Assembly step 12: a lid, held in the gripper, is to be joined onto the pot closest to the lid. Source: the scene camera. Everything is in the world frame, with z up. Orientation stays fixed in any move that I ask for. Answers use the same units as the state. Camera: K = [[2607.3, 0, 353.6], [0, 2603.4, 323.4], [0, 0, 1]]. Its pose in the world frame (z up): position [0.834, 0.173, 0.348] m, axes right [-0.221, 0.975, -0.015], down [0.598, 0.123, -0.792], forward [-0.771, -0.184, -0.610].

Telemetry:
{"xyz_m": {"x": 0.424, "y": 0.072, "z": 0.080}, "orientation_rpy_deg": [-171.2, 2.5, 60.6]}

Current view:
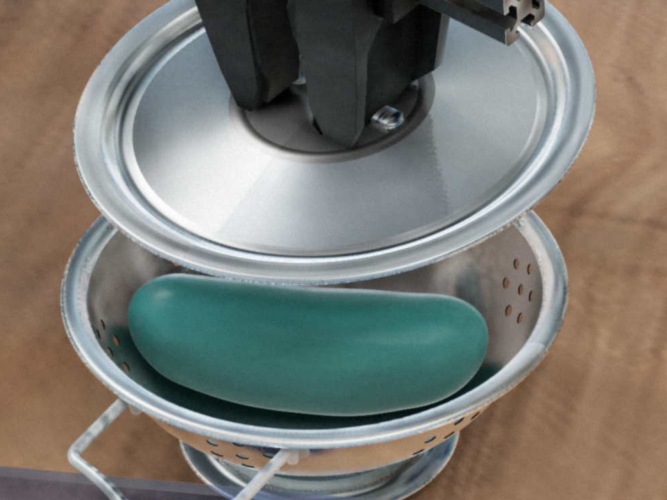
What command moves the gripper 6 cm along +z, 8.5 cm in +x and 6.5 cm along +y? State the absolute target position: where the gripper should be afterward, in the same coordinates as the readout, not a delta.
{"x": 0.509, "y": 0.137, "z": 0.140}
